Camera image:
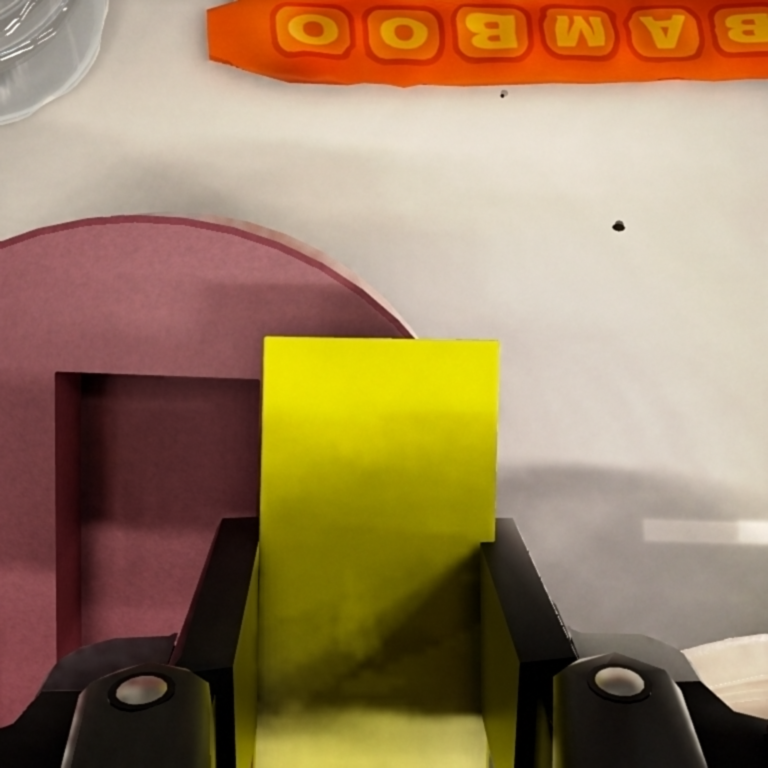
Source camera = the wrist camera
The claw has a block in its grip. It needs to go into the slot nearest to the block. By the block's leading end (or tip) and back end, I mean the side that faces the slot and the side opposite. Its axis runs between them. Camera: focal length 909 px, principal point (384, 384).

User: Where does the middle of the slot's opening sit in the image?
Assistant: (155, 566)
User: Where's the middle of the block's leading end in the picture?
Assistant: (372, 542)
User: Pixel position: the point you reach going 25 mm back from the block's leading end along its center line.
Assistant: (382, 662)
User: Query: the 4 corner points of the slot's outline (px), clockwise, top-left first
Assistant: (52, 369), (260, 379), (247, 744), (57, 741)
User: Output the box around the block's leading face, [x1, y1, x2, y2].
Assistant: [263, 333, 499, 715]
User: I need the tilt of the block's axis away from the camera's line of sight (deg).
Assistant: 33°
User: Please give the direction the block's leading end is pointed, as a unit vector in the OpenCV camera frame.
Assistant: [-0.06, -0.38, 0.92]
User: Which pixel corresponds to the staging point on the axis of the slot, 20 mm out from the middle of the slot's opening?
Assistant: (128, 625)
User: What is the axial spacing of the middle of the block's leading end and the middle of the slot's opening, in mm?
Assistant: 16.9 mm
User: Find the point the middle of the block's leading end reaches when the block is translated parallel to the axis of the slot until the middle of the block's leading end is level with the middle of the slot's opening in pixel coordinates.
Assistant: (367, 502)
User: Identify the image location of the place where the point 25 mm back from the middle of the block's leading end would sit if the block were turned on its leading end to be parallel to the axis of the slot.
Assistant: (385, 625)
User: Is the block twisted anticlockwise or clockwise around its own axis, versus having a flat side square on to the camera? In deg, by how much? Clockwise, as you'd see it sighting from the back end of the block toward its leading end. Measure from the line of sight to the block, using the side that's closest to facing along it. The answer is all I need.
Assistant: Clockwise, 6°
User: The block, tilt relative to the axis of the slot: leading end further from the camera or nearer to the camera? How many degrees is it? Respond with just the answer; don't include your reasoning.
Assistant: Nearer, 11°
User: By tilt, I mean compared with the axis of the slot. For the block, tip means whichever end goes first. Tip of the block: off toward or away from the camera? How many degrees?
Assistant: Toward, 11°
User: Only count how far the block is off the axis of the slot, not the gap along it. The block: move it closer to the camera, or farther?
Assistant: Farther
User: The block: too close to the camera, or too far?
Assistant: Too close
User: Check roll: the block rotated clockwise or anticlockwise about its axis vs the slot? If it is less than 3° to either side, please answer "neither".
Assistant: neither
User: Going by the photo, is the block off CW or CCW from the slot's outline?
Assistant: It's off 2° CCW.
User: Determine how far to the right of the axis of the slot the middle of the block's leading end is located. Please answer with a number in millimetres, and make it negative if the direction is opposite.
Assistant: 30.9
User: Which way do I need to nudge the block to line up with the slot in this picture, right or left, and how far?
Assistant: Left, 30.9 mm
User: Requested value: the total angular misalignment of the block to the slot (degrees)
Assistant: 11°
